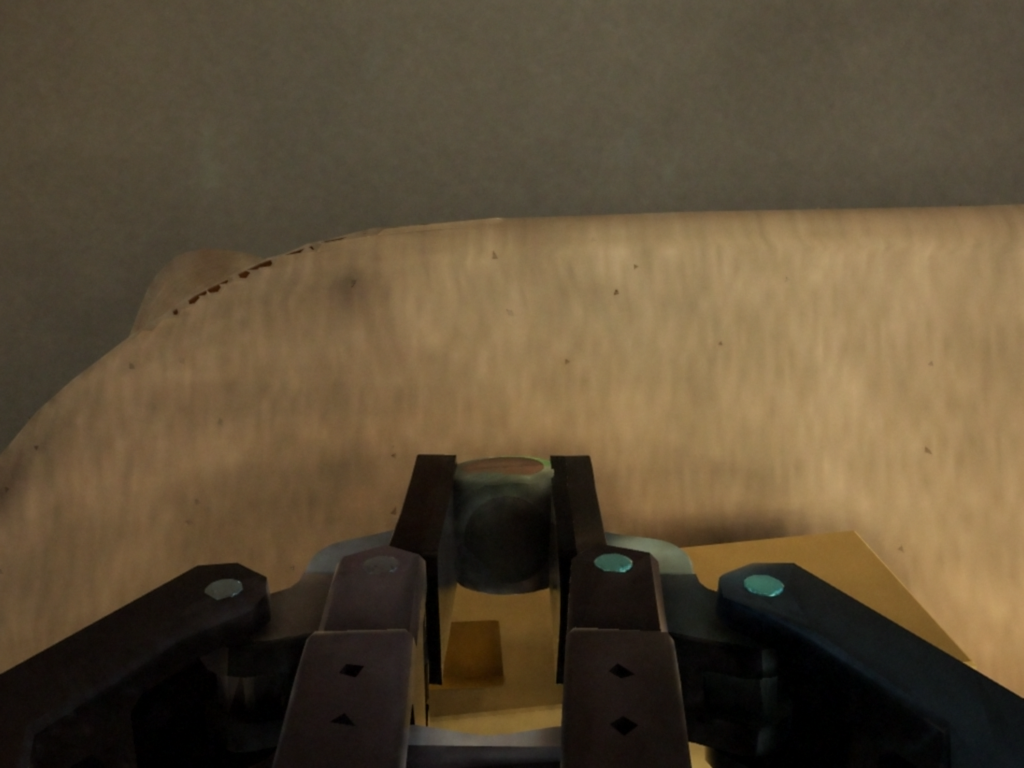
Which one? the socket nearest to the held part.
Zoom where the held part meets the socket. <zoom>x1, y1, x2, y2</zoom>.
<zoom>270, 290, 730, 750</zoom>
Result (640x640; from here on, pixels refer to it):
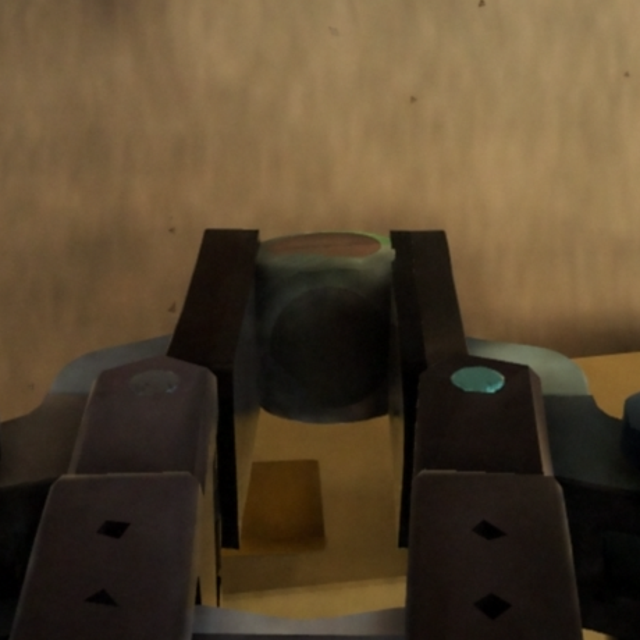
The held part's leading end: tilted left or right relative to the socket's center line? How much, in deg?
0°
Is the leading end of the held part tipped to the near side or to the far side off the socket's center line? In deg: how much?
5° to the near side
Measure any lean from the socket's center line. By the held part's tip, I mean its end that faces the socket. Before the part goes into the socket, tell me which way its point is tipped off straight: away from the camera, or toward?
Toward
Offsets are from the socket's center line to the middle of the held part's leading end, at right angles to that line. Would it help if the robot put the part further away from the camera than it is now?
Yes
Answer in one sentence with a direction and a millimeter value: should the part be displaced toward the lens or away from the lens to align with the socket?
It should be displaced 3 mm away from the lens.
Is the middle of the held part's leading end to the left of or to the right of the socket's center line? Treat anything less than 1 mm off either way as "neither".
Right
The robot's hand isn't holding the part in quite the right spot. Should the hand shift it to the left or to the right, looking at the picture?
It should shift it to the left.
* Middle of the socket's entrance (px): (233, 506)
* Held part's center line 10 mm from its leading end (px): (326, 319)
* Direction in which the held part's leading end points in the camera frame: [0.09, 0.98, 0.18]
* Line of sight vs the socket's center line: 62°
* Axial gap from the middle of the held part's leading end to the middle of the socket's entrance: 1.4 cm
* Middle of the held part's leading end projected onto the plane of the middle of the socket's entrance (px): (344, 505)
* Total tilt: 5°
